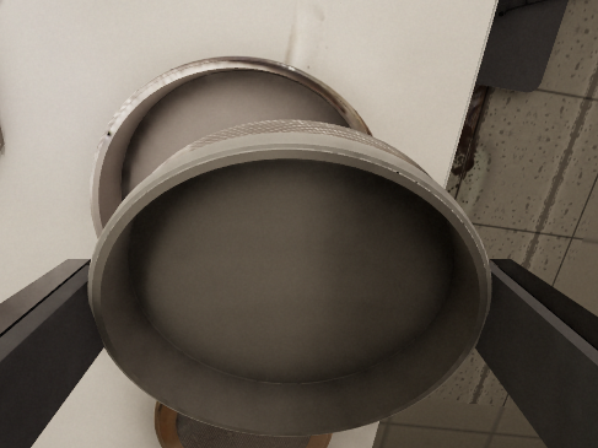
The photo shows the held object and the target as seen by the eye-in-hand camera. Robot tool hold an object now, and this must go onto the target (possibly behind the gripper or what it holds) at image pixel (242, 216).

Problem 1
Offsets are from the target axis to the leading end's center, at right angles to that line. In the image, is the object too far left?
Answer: No
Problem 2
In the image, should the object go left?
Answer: Yes
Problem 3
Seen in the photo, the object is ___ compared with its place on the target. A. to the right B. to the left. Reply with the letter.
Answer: A
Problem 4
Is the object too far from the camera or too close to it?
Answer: Too far from the camera, by 6.2 mm.
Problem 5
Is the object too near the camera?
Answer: No
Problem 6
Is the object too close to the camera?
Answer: No.
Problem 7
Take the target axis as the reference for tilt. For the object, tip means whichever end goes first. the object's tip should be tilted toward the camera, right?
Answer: no
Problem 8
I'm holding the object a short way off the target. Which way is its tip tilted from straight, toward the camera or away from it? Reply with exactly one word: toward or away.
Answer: toward
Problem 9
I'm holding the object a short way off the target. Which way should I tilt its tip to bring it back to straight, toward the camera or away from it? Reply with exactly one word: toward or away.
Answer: away
